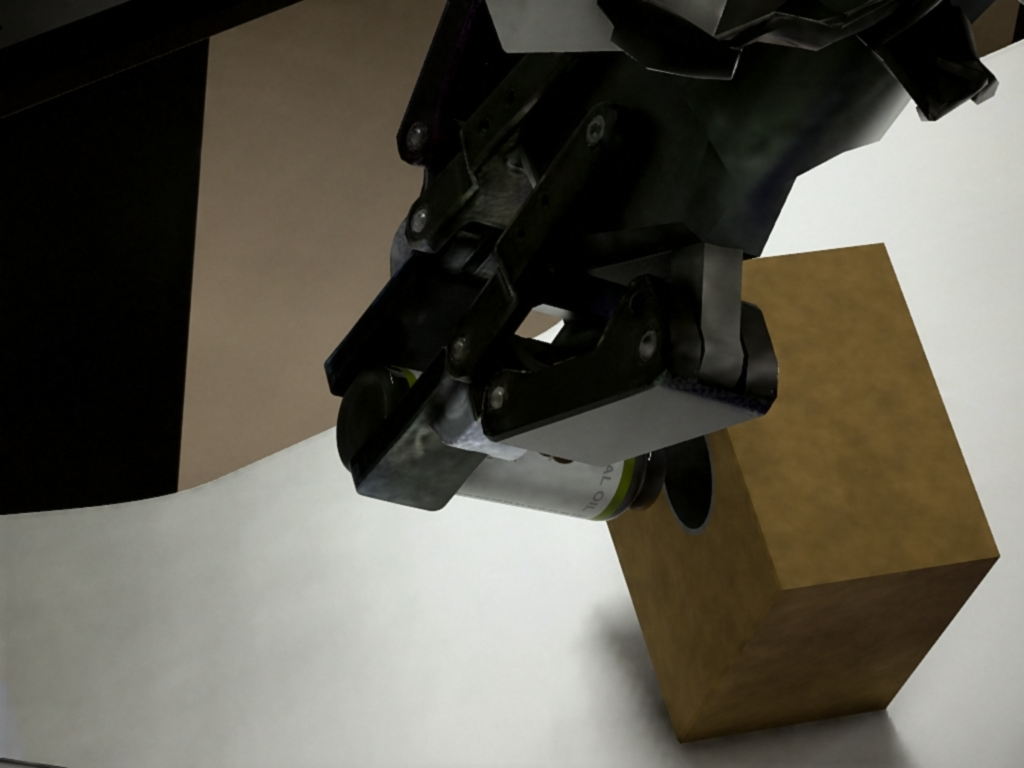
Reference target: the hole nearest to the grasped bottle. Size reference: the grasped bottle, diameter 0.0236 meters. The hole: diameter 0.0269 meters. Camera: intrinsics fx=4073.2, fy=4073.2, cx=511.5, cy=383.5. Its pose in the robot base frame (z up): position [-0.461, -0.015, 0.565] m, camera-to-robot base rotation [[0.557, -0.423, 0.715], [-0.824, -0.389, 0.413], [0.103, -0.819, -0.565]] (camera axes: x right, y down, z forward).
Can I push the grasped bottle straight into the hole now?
No. Tilt the grasped bottle's back end 16° down in the image and 13° away from the camera, pivoting on its leading end. Then push it straight in.
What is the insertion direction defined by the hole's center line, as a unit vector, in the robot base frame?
[0.82, -0.57, 0.00]
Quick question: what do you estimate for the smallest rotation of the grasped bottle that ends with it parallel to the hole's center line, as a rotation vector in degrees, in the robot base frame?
[-12, -17, 0]
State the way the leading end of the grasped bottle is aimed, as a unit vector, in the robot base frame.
[0.76, -0.54, -0.35]
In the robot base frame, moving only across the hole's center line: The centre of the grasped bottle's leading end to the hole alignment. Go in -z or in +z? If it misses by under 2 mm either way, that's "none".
none
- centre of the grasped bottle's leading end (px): [644, 474]
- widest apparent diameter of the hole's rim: 125 px
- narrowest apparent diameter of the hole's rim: 48 px
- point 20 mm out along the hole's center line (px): [599, 478]
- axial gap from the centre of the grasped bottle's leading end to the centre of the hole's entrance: 9.5 mm
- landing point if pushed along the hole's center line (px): [685, 468]
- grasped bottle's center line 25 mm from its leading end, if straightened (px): [535, 489]
